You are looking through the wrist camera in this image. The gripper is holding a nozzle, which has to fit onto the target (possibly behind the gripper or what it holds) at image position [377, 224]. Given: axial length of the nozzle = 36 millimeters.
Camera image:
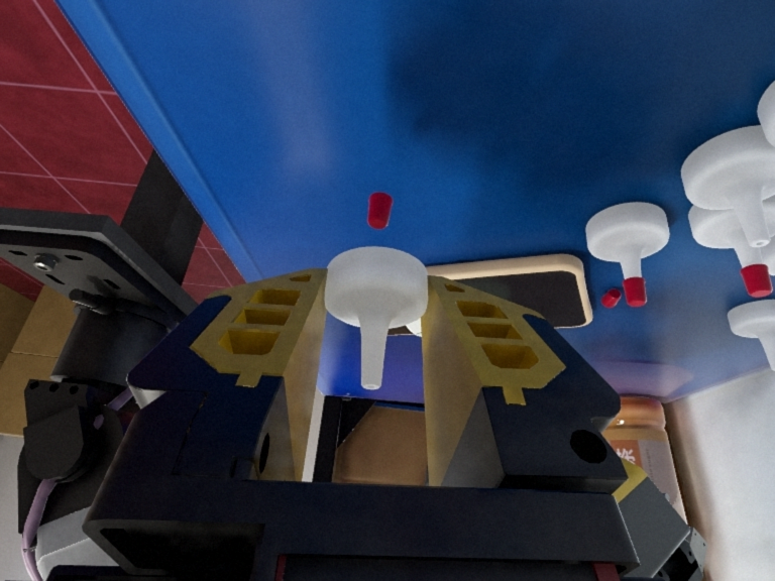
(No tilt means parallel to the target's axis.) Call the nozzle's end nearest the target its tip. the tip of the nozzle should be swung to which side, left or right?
right
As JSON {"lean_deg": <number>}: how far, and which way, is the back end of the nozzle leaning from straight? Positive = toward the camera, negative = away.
{"lean_deg": 5}
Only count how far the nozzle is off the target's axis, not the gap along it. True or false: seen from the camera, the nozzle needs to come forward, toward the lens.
False
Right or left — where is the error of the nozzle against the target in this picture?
Right
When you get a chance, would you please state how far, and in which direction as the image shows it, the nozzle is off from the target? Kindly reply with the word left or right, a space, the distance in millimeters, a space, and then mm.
right 2.1 mm
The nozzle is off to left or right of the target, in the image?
Right
